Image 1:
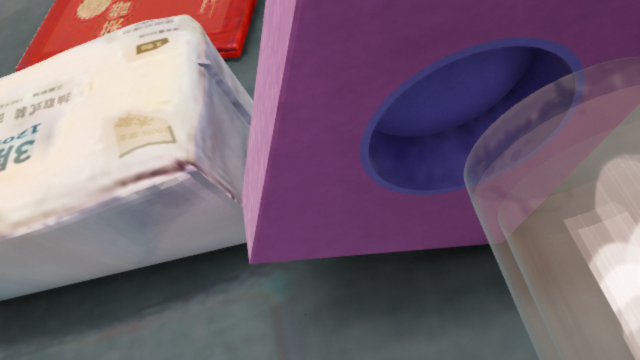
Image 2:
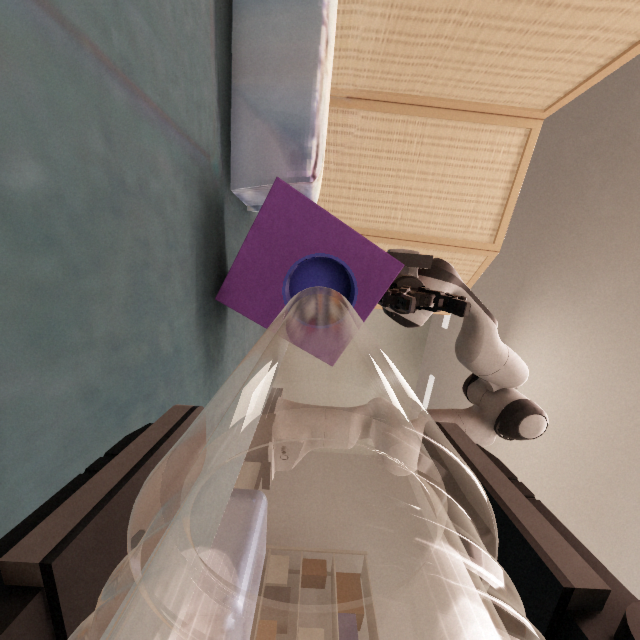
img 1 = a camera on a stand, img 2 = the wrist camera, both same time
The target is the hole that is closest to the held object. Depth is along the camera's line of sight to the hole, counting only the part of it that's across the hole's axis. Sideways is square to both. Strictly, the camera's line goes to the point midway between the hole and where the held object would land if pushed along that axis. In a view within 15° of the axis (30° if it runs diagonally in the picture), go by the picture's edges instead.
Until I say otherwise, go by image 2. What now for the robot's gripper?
Shift the held object 1.1 mm right and 25.1 mm up in the image. Then slide it straight in.
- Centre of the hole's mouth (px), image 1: (469, 130)
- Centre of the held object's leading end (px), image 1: (570, 141)
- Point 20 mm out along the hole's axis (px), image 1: (493, 179)
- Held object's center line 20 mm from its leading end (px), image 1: (604, 196)
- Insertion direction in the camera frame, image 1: [-0.19, -0.80, 0.56]
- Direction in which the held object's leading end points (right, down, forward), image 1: [-0.18, -0.81, 0.56]
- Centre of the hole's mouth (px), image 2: (320, 292)
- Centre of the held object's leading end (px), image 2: (318, 321)
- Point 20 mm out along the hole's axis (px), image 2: (320, 295)
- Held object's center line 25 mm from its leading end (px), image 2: (318, 329)
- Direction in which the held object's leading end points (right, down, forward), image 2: [0.00, -0.26, 0.97]
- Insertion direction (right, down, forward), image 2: [0.00, -0.27, 0.96]
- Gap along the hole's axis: 16.0 mm
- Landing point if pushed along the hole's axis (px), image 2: (318, 317)
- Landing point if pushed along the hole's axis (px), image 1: (546, 103)
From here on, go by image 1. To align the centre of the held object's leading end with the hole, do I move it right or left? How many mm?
Left, 24.1 mm
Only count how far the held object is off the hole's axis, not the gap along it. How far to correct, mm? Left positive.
24.1 mm
